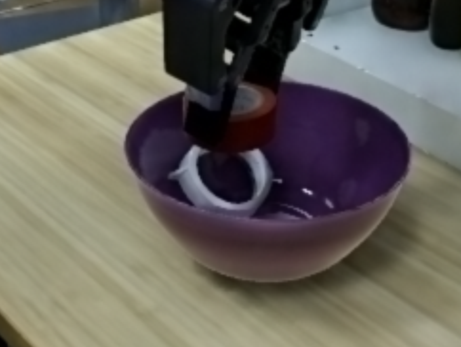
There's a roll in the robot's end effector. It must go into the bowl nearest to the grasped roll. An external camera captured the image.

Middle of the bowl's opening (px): (268, 139)
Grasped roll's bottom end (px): (230, 130)
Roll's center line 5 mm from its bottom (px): (230, 122)
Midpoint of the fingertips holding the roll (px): (228, 122)
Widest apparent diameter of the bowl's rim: 281 px
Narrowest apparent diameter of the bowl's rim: 138 px
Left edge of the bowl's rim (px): (128, 135)
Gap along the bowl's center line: 2 mm
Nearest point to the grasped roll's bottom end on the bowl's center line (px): (268, 136)
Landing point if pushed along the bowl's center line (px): (230, 132)
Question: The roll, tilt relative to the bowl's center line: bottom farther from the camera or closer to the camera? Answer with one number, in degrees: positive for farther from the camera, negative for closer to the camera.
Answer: 1
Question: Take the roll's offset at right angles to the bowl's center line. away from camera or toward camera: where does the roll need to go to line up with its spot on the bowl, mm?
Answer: toward camera, 6 mm
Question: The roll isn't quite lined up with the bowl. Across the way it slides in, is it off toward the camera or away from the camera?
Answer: away
